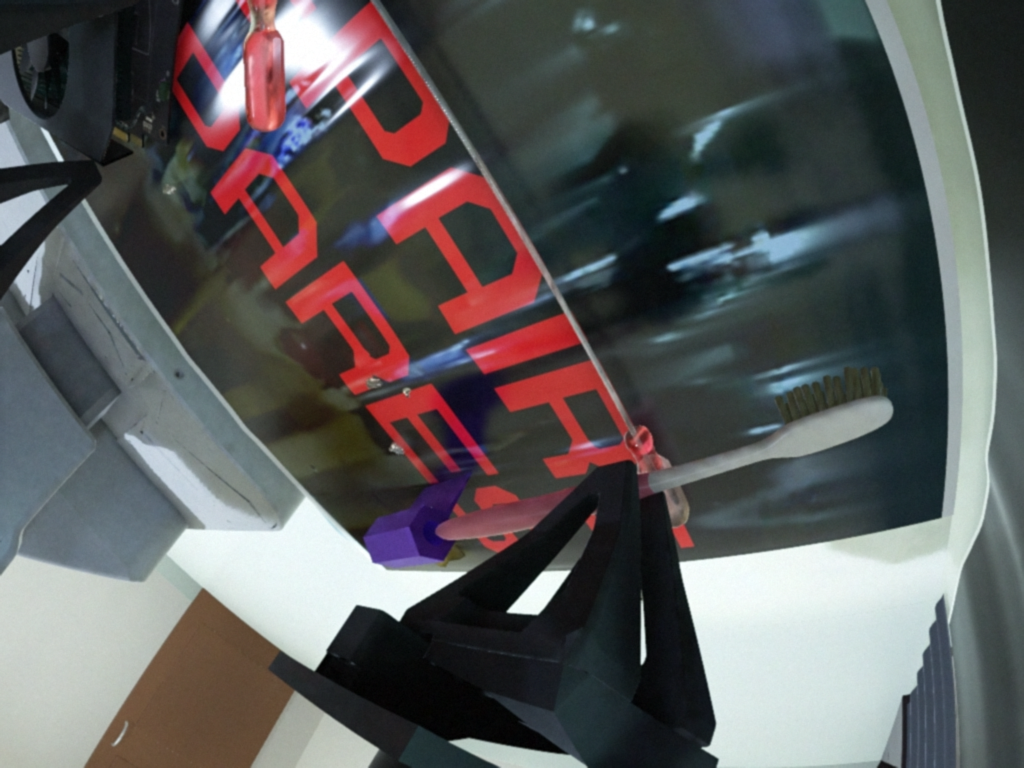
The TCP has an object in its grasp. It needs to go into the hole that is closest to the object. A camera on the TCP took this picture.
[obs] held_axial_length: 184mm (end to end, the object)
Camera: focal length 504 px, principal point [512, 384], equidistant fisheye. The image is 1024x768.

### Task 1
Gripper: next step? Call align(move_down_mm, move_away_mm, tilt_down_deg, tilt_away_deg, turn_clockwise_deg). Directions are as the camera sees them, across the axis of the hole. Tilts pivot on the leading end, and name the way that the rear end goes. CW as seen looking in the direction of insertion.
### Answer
align(-0.2, 4.4, -1, 2, 0)

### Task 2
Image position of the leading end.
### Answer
[437, 532]

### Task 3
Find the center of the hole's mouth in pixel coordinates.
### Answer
[433, 533]

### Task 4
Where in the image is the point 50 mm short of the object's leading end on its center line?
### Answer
[514, 516]

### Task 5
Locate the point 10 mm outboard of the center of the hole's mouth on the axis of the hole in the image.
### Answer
[446, 530]

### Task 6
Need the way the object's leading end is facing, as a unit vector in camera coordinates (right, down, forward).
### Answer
[-0.69, 0.34, 0.65]

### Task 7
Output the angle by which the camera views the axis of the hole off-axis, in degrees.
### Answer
37.9 degrees

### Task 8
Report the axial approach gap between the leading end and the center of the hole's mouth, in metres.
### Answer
0.0085 m

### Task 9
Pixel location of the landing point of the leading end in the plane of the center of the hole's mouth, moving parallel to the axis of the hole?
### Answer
[426, 535]

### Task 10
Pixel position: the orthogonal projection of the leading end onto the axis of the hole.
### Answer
[444, 530]
